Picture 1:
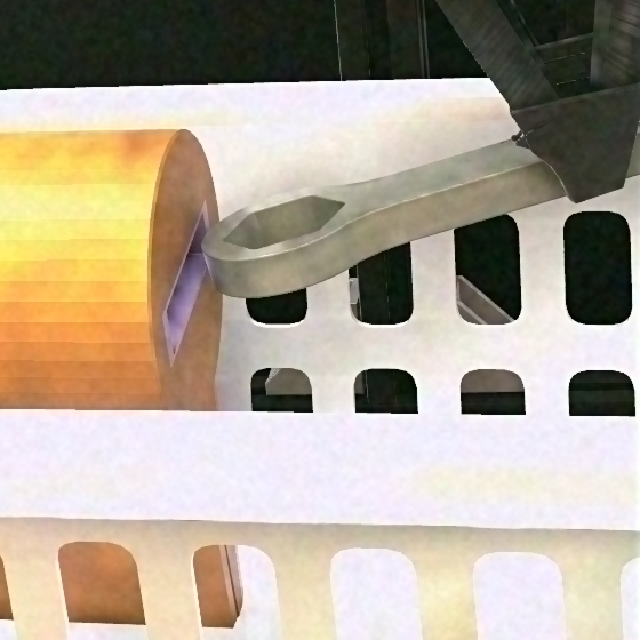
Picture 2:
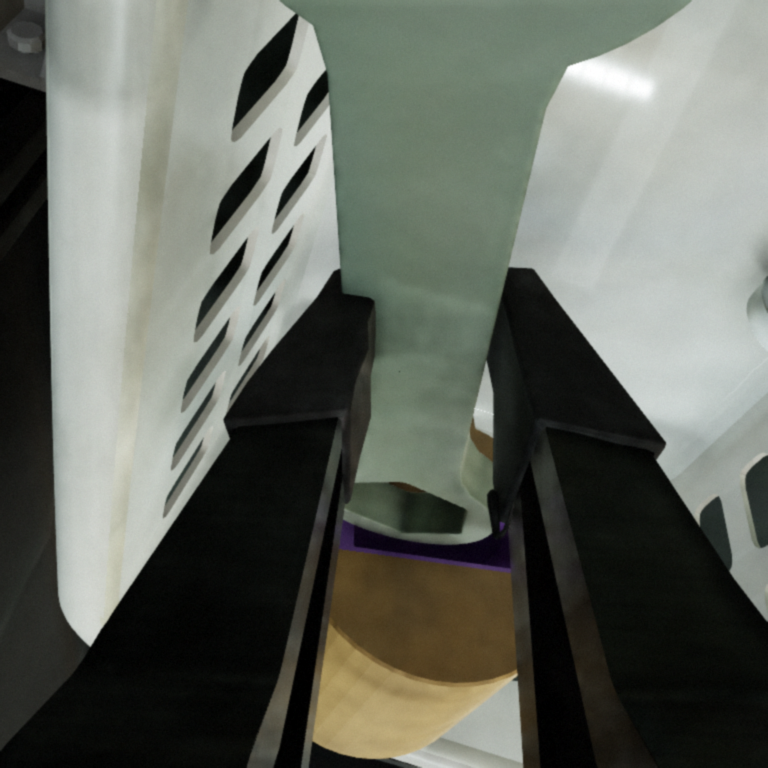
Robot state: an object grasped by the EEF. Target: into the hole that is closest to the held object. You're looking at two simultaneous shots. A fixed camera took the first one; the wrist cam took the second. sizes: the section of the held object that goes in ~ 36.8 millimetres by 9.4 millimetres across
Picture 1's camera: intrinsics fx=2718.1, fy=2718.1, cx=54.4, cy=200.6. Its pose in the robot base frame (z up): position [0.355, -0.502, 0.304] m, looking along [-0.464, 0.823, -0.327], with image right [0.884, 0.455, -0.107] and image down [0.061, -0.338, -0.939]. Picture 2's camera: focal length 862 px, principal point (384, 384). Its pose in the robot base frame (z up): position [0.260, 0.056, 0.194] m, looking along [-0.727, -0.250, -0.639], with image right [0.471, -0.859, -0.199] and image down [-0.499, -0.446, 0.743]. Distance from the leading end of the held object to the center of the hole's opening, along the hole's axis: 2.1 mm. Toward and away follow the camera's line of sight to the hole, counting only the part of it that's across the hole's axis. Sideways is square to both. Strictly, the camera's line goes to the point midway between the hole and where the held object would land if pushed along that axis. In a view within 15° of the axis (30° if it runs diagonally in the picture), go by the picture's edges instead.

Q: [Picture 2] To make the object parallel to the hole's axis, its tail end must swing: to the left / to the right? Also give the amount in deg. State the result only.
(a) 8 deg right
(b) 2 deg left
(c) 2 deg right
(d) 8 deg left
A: a
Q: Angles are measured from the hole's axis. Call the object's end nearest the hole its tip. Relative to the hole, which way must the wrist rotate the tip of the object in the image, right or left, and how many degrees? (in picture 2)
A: Left, 8 degrees
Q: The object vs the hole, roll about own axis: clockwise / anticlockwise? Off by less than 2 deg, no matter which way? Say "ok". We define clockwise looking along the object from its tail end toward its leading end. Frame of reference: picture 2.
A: clockwise
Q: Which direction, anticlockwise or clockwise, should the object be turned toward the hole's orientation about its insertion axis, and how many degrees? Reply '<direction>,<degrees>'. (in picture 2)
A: anticlockwise,11
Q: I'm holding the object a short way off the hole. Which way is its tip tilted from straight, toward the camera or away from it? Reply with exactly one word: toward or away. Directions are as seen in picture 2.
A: away
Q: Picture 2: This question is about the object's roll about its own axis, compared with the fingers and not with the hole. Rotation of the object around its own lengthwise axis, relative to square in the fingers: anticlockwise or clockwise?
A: clockwise
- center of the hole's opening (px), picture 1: (188, 281)
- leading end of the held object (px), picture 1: (207, 264)
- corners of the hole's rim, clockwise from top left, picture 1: (202, 211), (209, 255), (173, 355), (166, 310)
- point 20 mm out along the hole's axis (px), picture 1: (280, 281)
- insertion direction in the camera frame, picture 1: [-0.96, 0.01, 0.29]
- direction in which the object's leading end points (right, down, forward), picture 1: [-0.95, 0.28, 0.13]
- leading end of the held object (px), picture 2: (403, 518)
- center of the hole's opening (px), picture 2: (439, 535)
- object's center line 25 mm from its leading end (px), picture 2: (407, 475)
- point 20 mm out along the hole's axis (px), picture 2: (472, 490)
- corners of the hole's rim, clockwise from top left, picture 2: (355, 499), (518, 524), (522, 570), (353, 546)
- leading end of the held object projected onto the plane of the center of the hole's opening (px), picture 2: (400, 523)
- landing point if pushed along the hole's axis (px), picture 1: (197, 264)
